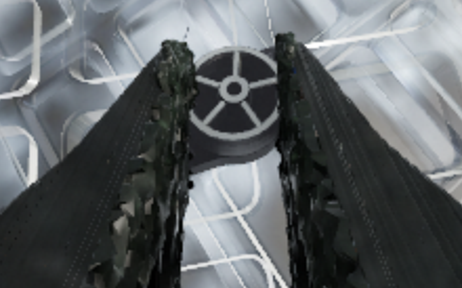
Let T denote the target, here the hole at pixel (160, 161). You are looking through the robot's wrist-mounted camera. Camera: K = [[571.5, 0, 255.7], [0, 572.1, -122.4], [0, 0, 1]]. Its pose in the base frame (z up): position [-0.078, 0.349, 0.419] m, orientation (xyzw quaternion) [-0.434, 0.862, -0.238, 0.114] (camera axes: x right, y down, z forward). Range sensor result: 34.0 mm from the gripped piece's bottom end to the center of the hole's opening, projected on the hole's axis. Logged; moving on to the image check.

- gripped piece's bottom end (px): [235, 110]
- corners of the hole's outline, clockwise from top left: [64, 114], [245, 83], [264, 211], [63, 250]
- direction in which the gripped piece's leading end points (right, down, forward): [0.01, 0.79, 0.61]
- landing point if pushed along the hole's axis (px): [238, 134]
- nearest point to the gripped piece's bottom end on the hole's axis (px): [134, 144]
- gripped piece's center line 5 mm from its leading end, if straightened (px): [234, 105]

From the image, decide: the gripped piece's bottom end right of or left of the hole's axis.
right

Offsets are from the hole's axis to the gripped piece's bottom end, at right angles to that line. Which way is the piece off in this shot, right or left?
It's off to the right.

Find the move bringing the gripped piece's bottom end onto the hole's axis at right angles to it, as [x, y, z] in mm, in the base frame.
[5.8, 17.0, 0.0]

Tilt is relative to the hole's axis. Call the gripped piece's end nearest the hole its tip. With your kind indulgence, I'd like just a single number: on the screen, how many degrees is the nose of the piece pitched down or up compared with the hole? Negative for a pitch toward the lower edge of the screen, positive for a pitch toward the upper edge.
-22°

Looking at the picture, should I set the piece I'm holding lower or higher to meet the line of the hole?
lower

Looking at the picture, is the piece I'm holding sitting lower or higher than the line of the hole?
higher

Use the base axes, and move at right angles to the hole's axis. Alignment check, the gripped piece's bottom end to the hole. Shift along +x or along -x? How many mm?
5.8 mm +x

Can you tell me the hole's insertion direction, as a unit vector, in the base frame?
[0.00, 0.00, -1.00]

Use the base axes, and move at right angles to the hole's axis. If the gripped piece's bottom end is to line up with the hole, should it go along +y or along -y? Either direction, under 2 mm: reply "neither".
+y
